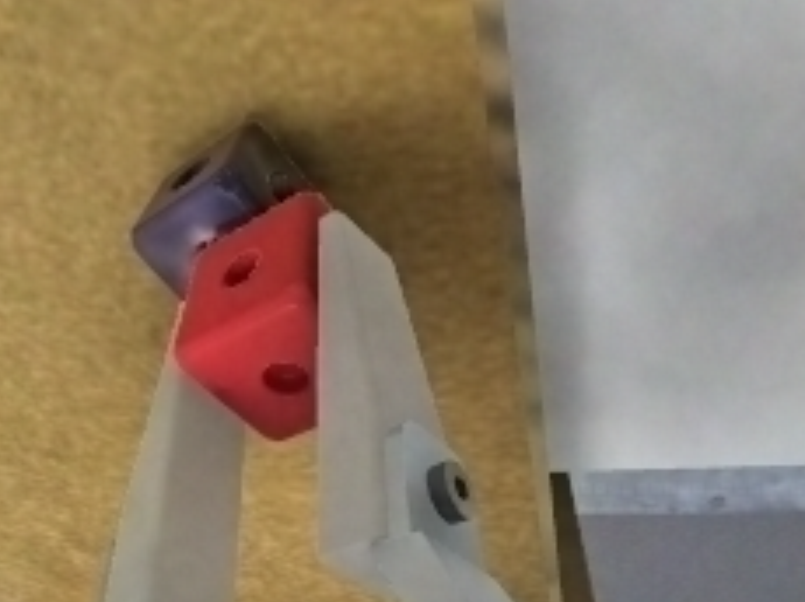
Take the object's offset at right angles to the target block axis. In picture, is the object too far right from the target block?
Yes
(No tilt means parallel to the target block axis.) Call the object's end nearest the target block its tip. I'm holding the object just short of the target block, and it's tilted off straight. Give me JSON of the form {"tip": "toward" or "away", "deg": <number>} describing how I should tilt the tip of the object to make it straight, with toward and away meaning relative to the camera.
{"tip": "away", "deg": 5}
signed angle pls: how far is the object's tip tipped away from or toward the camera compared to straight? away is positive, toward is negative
-5°
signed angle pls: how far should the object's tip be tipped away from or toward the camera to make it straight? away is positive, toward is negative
+5°
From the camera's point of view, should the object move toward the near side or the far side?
Toward the far side.
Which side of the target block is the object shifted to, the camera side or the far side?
The camera side, 10.4 mm.
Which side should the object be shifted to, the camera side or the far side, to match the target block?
The far side, 10.4 mm.
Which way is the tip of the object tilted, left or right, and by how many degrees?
Left, 7 degrees
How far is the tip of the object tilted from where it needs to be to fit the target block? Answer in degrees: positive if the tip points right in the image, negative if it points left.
-7°
